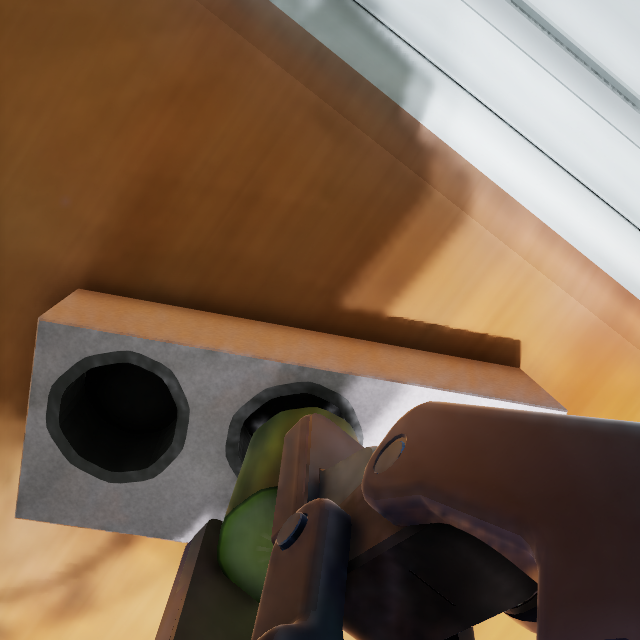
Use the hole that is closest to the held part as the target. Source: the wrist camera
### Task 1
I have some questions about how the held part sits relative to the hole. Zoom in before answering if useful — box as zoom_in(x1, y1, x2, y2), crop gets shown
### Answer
zoom_in(200, 370, 420, 590)
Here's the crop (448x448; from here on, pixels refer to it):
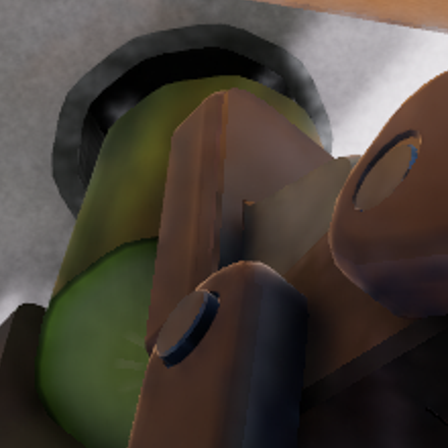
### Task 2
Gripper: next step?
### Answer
Tilt the held part's tail end 6° right, pivoting on its leading end. Move the held part 2 mm left. Then slide it straight in.
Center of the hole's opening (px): [195, 156]
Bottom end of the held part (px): [215, 186]
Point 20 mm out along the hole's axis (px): [201, 232]
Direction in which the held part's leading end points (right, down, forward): [0.03, -0.22, 0.98]
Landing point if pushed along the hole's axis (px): [211, 155]
